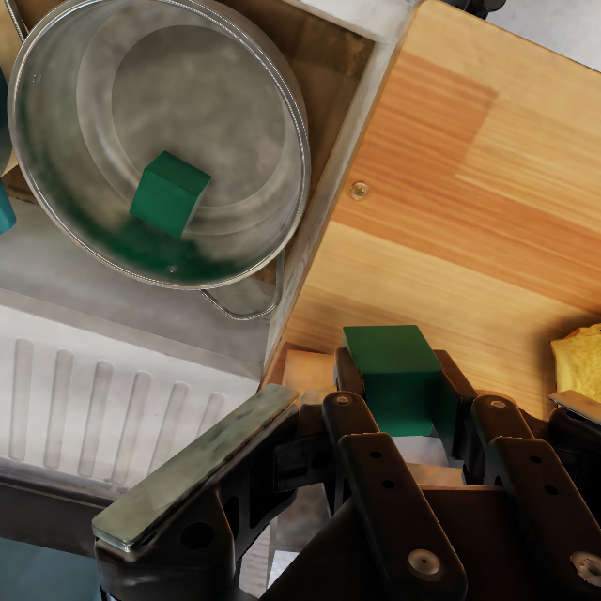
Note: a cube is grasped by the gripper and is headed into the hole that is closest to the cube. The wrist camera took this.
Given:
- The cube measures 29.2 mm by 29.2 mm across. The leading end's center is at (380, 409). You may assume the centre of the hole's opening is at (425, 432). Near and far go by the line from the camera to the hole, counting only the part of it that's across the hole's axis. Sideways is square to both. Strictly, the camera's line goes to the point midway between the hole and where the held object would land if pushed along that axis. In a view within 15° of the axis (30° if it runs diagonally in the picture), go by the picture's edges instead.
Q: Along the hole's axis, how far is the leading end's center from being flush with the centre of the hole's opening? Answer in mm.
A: 4 mm
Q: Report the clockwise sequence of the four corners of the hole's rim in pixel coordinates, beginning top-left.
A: (381, 400), (453, 408), (476, 470), (393, 460)
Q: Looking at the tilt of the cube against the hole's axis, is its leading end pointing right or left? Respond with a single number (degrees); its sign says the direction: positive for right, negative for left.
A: 7
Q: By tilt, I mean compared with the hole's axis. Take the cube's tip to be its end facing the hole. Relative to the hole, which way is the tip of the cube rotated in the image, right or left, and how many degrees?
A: Right, 7 degrees
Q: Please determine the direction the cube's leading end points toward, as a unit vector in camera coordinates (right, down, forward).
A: [-0.04, 0.88, 0.48]
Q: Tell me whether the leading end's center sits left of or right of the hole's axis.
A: Left
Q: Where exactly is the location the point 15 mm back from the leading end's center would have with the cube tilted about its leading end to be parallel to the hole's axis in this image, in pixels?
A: (390, 380)
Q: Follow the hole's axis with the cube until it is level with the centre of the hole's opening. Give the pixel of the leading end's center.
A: (377, 418)
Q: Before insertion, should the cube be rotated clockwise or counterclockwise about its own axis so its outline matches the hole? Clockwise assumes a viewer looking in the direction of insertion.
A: Clockwise
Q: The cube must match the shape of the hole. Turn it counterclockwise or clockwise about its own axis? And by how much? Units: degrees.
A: 7° clockwise
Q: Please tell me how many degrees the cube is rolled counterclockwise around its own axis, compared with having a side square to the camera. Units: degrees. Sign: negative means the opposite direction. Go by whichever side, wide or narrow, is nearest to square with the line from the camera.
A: 21
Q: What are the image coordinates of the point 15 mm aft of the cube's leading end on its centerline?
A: (385, 378)
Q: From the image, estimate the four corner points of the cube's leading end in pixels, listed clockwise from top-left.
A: (336, 386), (405, 383), (430, 436), (350, 440)
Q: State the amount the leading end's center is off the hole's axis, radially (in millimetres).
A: 19
